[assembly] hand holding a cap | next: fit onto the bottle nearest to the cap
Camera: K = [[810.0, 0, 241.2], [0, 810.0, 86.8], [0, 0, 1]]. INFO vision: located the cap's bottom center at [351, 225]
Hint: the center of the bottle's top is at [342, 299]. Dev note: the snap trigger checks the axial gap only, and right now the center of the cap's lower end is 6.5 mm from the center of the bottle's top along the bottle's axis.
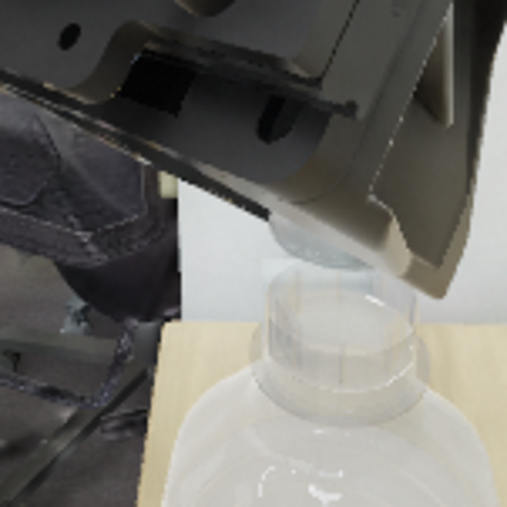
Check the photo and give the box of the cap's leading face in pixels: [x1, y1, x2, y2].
[269, 186, 435, 271]

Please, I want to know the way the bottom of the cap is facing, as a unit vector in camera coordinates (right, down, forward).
[0.04, 0.94, 0.35]

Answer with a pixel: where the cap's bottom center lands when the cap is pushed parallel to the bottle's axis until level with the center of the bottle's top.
[349, 256]

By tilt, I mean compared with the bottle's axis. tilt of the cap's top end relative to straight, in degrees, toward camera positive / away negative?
-3°

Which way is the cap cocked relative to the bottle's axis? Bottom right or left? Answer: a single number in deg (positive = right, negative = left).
3

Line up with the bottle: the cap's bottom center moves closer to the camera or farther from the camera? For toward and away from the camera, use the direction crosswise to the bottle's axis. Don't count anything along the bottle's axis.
Closer

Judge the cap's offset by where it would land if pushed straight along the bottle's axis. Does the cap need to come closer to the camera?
Yes.

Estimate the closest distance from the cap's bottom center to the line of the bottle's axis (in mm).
12 mm
